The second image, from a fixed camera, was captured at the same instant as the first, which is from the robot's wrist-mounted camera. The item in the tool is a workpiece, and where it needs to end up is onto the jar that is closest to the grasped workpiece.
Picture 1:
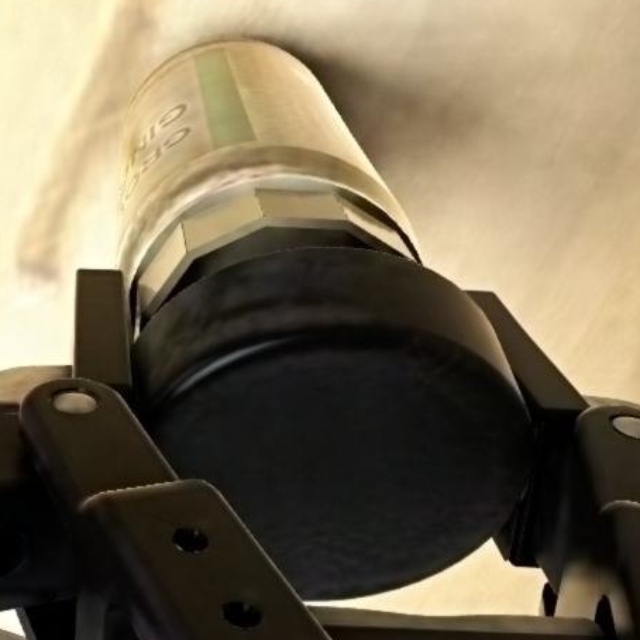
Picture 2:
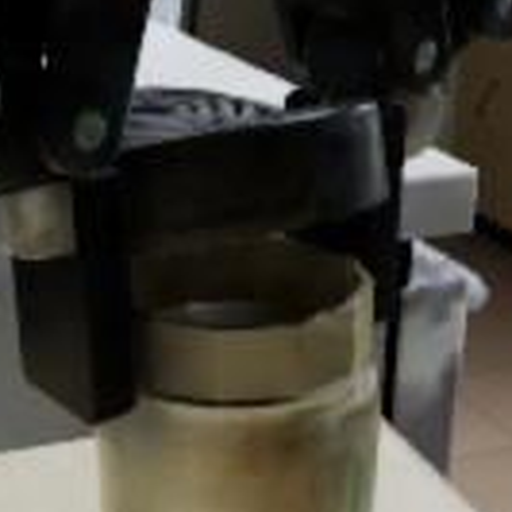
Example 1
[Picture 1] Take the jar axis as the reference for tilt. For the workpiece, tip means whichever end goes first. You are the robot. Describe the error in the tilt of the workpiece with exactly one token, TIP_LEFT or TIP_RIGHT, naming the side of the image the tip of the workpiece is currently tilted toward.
TIP_RIGHT
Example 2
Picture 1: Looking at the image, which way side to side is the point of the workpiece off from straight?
Right
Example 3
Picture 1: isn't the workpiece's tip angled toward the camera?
yes
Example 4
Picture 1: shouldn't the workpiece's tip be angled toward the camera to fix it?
no
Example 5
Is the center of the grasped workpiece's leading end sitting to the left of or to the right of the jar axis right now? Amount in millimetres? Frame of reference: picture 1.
Right, 1 mm
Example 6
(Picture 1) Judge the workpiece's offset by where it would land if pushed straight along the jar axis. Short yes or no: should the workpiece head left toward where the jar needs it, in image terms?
Yes
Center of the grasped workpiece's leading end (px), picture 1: (307, 390)
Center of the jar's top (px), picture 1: (289, 361)
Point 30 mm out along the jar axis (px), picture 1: (332, 492)
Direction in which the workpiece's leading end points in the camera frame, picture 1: [0.02, -0.54, 0.84]
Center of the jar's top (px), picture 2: (235, 276)
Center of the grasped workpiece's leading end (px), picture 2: (230, 229)
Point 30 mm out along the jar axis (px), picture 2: (235, 81)
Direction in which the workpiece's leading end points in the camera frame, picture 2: [0.18, 0.95, 0.26]
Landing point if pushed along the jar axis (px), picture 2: (230, 278)
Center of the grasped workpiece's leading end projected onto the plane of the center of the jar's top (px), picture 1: (297, 360)
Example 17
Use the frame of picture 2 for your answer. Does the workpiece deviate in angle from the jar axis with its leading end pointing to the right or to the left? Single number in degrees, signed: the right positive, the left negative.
+9.8
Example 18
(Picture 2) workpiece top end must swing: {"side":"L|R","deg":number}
{"side":"R","deg":9.8}
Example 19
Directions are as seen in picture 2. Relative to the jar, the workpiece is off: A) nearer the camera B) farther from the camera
A
